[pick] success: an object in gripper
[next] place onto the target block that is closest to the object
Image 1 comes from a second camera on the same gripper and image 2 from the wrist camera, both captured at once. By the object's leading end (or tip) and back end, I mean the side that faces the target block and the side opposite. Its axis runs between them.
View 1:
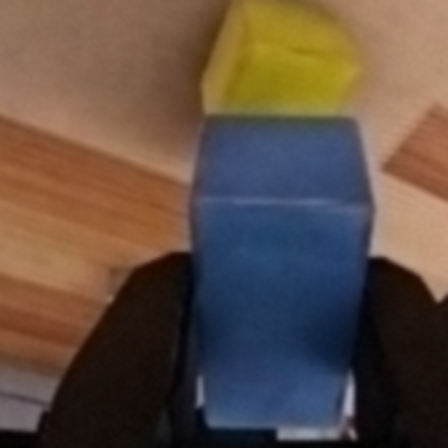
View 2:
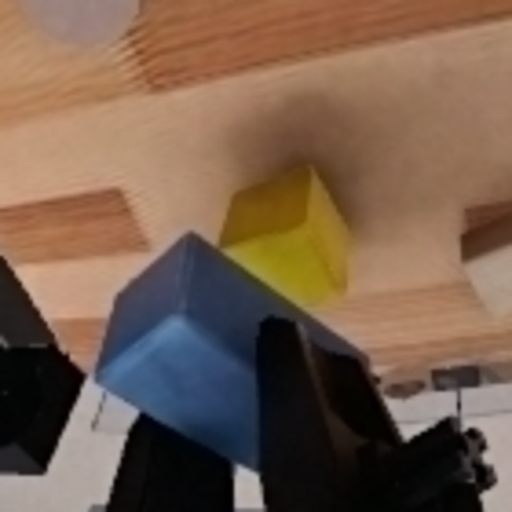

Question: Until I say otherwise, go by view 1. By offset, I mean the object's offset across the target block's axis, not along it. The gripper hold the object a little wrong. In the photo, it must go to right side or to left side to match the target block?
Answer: Right side

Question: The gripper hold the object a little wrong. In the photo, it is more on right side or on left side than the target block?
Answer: Left side

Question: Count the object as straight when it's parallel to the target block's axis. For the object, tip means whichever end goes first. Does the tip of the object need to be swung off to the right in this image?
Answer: No.

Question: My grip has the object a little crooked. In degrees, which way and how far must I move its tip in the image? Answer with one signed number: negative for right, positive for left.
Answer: 7°

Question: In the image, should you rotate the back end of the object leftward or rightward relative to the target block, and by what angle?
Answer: Rightward, 7°

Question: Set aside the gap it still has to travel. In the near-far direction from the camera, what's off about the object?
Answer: It's too far from the camera.

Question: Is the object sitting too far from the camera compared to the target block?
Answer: Yes

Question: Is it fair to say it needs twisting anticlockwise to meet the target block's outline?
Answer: No

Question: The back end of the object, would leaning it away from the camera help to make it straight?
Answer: Yes
